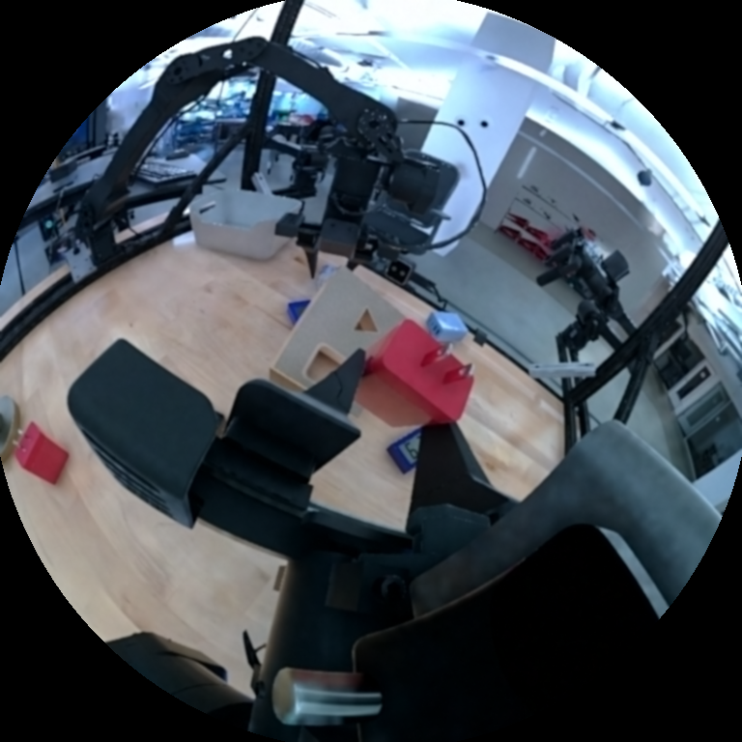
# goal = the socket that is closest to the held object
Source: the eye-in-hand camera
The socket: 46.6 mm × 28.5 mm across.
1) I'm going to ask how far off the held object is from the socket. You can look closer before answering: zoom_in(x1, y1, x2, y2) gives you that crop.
zoom_in(290, 260, 540, 510)
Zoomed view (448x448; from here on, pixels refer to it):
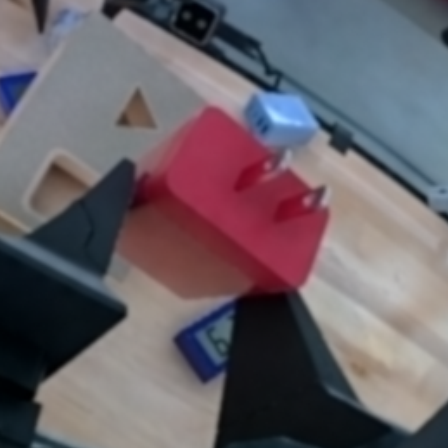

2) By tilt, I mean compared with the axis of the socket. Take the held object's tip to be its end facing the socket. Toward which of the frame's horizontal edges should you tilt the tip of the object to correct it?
Toward the top edge

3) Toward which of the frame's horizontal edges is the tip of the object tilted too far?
Toward the bottom edge

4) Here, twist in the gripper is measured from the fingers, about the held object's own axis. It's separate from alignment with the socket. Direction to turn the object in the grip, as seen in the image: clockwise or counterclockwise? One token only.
counterclockwise

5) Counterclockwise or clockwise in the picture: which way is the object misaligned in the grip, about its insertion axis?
clockwise

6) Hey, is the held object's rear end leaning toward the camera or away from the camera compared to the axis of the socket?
Toward

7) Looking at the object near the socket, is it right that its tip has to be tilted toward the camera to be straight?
Yes

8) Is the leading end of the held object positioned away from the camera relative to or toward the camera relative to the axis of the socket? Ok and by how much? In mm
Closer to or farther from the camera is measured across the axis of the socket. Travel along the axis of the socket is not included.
Away, 4 mm

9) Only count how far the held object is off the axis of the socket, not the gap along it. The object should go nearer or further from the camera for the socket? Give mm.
Nearer, 4 mm.

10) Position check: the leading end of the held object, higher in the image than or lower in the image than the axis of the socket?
Lower

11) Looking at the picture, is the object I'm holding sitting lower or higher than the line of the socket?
lower

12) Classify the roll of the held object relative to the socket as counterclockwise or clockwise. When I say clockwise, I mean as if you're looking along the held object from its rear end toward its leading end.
Clockwise

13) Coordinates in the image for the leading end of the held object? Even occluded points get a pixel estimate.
(156, 236)

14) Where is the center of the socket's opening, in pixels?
(84, 205)

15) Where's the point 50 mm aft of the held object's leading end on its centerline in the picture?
(246, 202)

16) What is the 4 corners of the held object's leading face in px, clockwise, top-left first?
(122, 165), (222, 241), (189, 306), (80, 230)

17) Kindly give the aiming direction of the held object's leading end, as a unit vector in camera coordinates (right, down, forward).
[-0.42, 0.24, 0.88]

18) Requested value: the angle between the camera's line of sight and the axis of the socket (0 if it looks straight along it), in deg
21°

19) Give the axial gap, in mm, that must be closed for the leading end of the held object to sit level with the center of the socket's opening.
61 mm

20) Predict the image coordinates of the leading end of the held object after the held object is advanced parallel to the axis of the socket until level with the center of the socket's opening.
(89, 224)

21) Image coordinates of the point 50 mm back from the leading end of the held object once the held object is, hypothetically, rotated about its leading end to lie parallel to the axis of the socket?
(256, 252)

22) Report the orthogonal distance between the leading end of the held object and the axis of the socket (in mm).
9 mm

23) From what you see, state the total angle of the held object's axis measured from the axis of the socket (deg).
15°
